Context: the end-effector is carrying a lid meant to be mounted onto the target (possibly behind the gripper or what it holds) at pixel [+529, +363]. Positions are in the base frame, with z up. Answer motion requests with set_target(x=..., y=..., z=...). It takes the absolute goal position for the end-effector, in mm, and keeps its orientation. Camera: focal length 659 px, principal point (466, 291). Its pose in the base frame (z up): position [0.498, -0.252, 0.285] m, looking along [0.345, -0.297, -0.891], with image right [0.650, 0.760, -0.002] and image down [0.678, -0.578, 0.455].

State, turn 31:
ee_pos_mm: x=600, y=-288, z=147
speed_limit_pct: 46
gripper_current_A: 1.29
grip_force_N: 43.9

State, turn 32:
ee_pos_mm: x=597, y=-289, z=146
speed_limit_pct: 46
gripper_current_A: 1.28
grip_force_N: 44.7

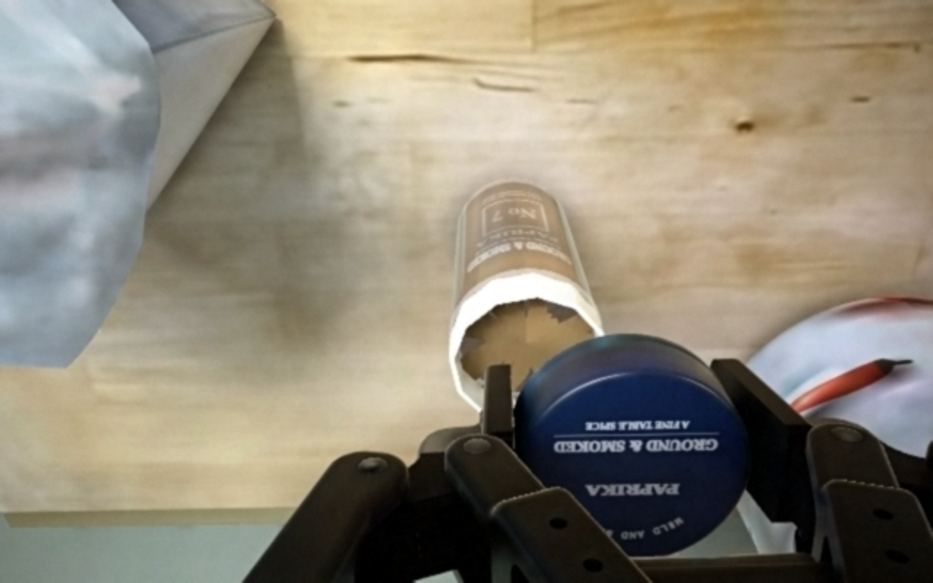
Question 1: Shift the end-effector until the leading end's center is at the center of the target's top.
set_target(x=588, y=-305, z=111)
